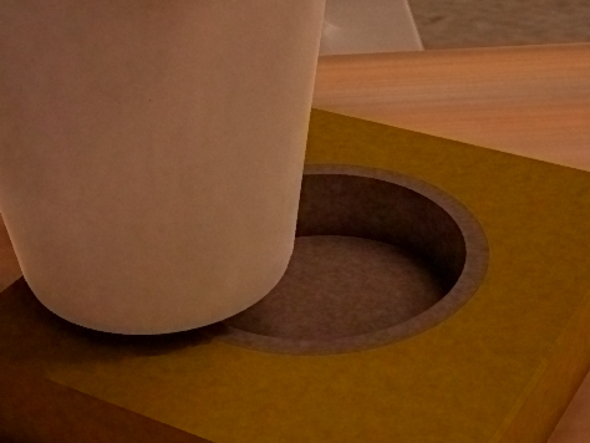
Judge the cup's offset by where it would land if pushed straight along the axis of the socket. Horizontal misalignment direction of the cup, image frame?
left
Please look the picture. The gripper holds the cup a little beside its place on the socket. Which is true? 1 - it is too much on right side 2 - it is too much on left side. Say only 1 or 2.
2
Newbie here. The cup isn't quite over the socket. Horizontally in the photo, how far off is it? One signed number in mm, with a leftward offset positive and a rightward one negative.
+36.8 mm
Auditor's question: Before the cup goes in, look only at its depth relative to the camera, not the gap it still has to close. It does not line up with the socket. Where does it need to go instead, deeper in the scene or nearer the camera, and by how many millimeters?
Deeper in the scene, 5.4 mm
